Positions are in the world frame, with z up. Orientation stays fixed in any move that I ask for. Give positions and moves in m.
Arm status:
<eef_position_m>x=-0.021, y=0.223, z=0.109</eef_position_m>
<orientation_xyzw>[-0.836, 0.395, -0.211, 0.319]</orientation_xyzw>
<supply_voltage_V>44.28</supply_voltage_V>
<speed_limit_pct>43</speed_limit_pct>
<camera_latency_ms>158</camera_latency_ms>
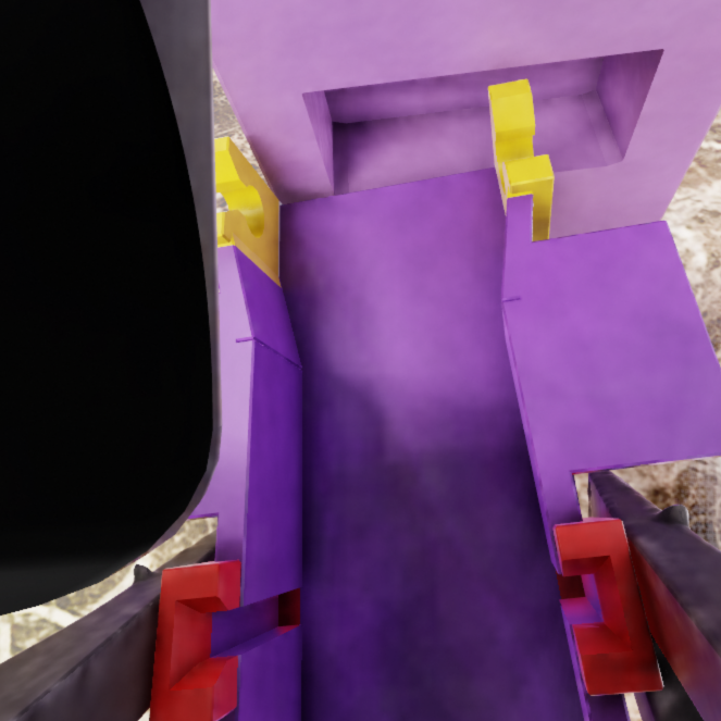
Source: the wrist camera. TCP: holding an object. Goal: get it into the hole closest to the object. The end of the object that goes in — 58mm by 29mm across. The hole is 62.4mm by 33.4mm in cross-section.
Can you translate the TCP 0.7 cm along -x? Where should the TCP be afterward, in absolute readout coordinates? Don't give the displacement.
x=-0.028, y=0.223, z=0.109
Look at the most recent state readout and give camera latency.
158 ms
